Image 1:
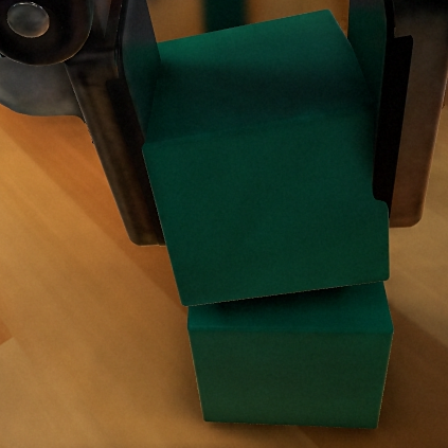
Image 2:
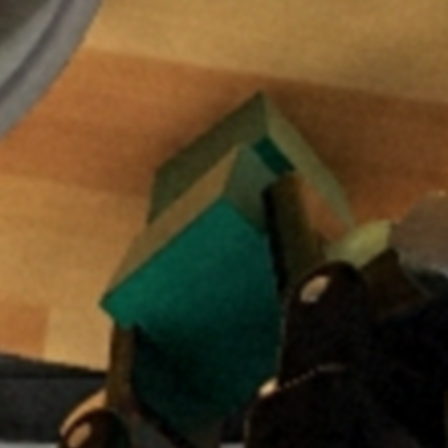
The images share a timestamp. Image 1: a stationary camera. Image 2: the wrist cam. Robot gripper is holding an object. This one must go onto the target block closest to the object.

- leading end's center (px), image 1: (268, 228)
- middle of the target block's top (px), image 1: (281, 251)
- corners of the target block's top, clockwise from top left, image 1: (194, 189), (364, 185), (394, 332), (185, 328)
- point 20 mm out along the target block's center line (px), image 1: (279, 160)
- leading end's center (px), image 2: (241, 245)
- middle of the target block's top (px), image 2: (254, 237)
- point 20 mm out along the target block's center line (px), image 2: (257, 285)
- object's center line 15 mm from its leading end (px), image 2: (231, 278)
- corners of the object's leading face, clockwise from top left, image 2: (131, 238), (242, 140), (352, 250), (239, 342)
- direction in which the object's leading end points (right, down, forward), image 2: [0.14, -0.14, 0.98]
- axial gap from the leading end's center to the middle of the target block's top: 3.9 mm
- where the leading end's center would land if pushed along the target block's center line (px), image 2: (240, 236)
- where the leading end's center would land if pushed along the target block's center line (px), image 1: (268, 244)
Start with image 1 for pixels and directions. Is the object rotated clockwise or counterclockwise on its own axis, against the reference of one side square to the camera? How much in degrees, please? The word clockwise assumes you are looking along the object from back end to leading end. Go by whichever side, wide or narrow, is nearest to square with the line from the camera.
3° counterclockwise
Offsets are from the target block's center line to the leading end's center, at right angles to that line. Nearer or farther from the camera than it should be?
farther
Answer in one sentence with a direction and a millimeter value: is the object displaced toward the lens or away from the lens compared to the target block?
It is displaced 1.6 mm away from the lens.
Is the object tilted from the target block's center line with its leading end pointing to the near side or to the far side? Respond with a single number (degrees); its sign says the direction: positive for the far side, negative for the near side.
-6
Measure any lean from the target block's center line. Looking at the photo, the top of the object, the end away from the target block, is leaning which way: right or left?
left
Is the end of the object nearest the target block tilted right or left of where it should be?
right
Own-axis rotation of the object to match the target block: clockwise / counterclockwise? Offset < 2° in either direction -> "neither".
clockwise
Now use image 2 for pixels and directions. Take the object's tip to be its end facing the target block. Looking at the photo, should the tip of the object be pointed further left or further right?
It should be pointed further left.
